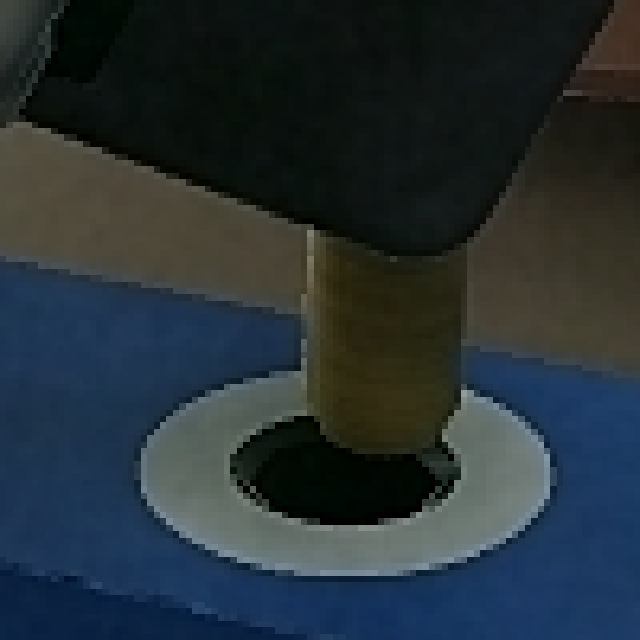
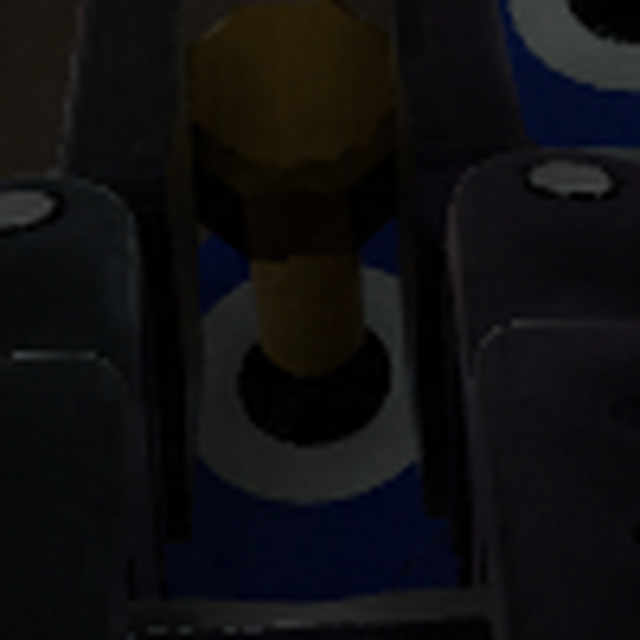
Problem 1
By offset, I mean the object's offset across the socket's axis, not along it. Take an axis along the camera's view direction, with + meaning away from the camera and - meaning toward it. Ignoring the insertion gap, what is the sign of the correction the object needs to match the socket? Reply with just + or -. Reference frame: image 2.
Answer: -
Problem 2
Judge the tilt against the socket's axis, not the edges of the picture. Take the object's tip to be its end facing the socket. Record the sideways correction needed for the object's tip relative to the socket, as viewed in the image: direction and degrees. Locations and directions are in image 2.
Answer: Right, 5°
